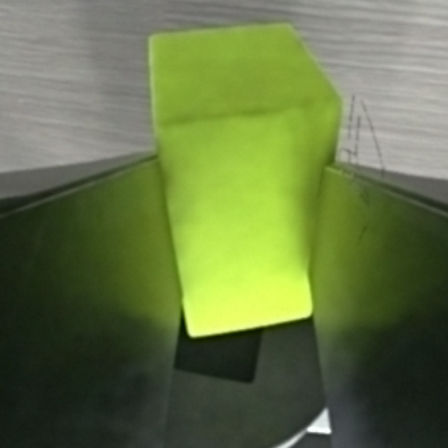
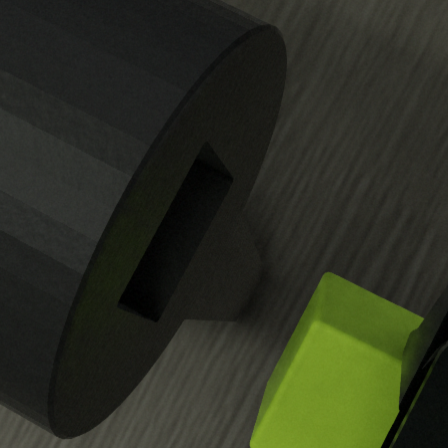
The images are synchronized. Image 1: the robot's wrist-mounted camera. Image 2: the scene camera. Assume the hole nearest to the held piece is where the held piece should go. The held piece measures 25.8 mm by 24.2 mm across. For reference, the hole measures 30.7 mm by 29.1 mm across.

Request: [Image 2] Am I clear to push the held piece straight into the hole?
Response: Not yet. Swing the held piece's rear end 10.9° closer to the camera, pivoting on its leading end. Turn it 21.9° clockwise, as seen from its rear end. Move the held piece 8.6 mm up in the image. Then push it straight in.
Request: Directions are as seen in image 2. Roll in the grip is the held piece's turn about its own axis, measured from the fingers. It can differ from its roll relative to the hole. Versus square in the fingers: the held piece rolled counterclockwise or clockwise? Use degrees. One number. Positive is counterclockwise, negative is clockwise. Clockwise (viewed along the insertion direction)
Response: 11.8
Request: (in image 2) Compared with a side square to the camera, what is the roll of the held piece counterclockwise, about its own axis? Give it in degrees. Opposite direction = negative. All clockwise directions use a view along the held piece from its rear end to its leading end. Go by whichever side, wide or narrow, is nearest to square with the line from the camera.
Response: 21.8
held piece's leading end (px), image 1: (239, 278)
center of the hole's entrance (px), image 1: (206, 317)
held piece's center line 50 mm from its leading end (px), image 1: (234, 64)
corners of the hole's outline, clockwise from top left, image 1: (167, 256), (272, 274), (253, 384), (136, 359)
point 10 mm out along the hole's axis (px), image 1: (203, 303)
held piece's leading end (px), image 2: (288, 354)
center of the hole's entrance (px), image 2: (179, 237)
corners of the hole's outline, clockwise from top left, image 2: (206, 139), (234, 179), (157, 323), (115, 306)
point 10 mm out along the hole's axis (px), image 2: (232, 265)
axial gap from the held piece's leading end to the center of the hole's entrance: 24.9 mm
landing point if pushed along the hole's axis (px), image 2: (157, 284)
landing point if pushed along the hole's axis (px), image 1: (240, 318)
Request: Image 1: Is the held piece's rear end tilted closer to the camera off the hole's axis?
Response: no
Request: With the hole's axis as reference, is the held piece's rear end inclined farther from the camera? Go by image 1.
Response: yes
